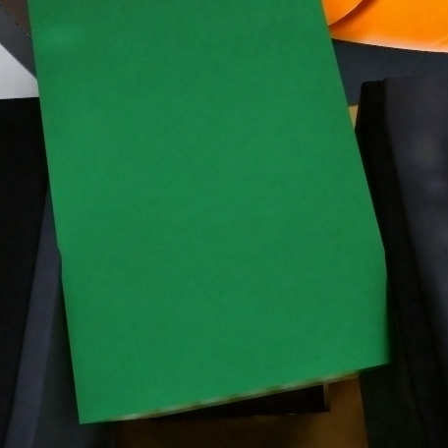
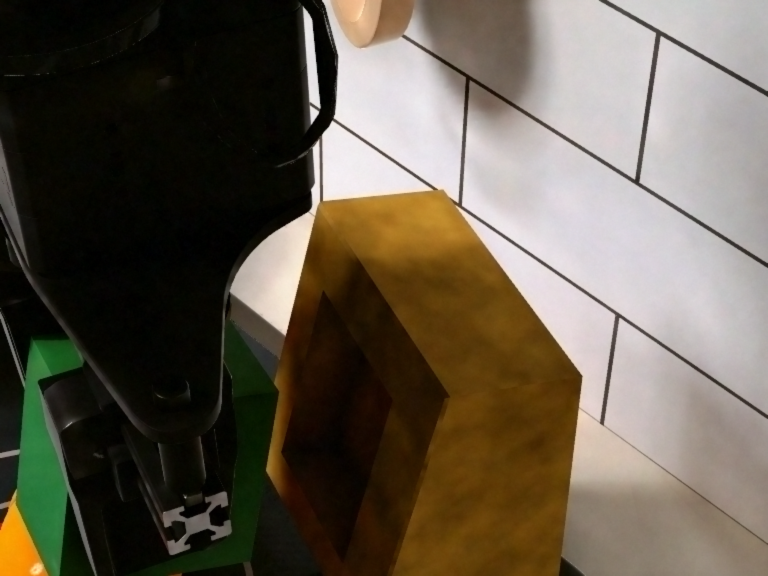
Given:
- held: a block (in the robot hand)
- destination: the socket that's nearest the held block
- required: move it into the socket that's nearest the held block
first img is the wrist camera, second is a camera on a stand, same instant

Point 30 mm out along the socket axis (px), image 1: [206, 238]
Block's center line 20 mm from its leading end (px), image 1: [218, 217]
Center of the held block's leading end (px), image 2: [237, 436]
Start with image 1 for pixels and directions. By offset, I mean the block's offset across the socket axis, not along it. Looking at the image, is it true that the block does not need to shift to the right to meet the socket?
Yes
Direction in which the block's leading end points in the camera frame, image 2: [0.89, -0.09, 0.45]
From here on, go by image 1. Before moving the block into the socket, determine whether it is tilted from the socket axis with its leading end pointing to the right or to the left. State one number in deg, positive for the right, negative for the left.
-1
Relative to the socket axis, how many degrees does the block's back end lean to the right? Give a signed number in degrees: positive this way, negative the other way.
1
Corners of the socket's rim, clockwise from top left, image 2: [323, 289], [392, 399], [343, 564], [281, 452]
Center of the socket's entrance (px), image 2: [333, 428]
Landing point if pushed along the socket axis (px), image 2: [329, 421]
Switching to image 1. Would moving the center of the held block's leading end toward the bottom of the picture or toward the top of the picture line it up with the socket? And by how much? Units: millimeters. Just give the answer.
0.0 mm
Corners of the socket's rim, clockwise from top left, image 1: [132, 169], [308, 156], [330, 412], [135, 422]
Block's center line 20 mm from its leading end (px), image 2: [133, 451]
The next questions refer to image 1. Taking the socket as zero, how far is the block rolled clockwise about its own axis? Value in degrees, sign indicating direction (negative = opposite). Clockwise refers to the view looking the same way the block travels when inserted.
-8
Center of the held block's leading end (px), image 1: [228, 258]
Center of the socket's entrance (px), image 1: [226, 283]
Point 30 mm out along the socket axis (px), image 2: [183, 452]
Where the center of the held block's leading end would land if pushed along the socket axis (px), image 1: [237, 283]
